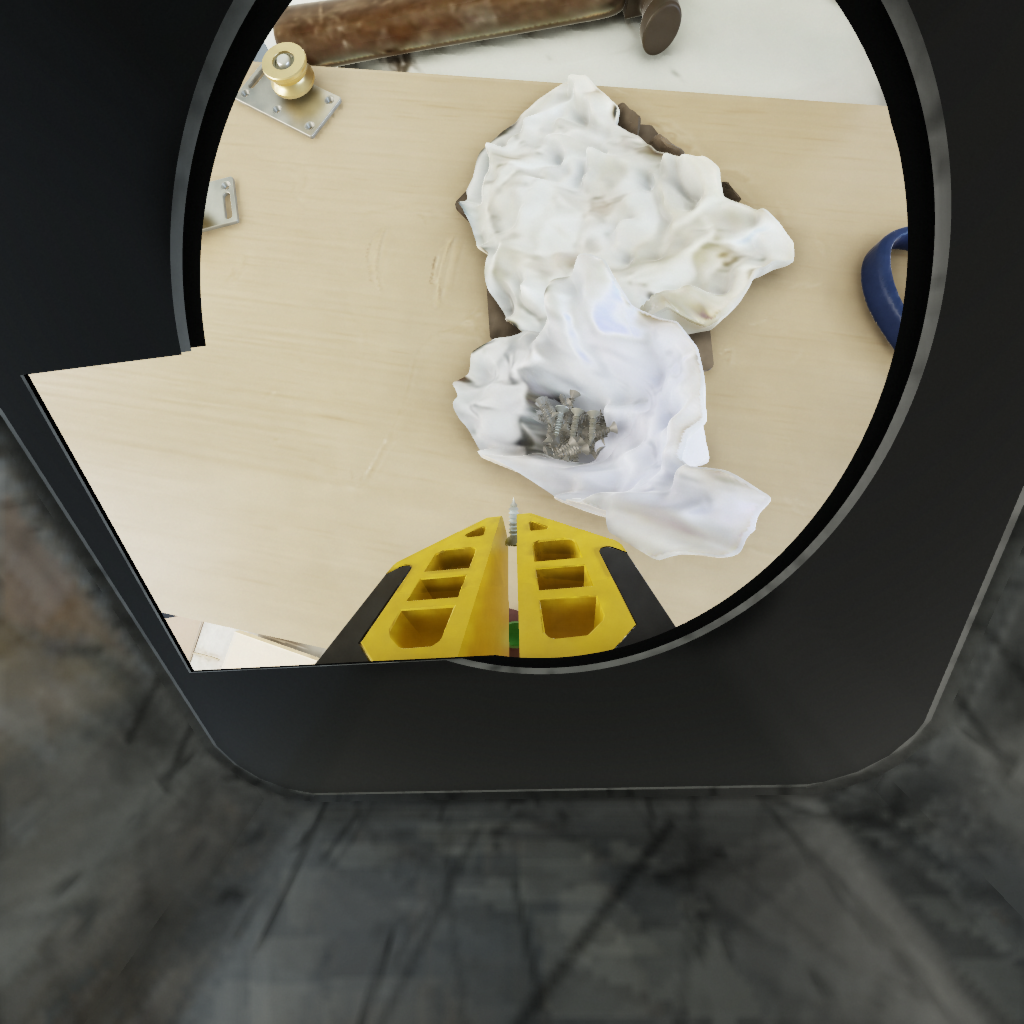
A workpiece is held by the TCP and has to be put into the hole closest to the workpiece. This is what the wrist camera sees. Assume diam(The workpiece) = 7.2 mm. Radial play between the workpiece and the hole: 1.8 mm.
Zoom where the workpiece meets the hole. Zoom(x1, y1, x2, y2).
zoom(390, 450, 650, 710)
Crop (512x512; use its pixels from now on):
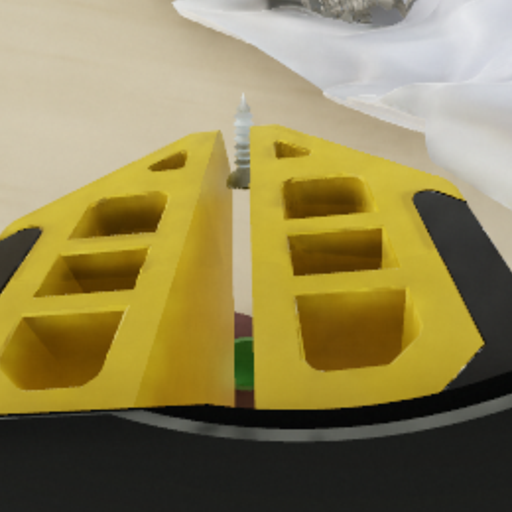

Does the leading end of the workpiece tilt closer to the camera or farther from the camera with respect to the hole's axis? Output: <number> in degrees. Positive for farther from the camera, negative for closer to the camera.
-11

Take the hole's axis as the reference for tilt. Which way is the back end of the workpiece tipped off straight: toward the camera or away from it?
The back end is tipped away from the camera.

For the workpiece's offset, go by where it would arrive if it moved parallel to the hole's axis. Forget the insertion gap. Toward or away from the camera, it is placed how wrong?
Too far away from the camera
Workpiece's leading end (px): (244, 187)
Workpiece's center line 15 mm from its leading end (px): (243, 101)
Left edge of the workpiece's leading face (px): (223, 187)
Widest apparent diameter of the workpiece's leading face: 41 px
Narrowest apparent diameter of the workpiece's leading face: 12 px
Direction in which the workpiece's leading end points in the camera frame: [0.01, 0.98, 0.19]
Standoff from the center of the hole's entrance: 29 mm
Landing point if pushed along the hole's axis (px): (251, 321)
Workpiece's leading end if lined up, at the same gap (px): (239, 219)
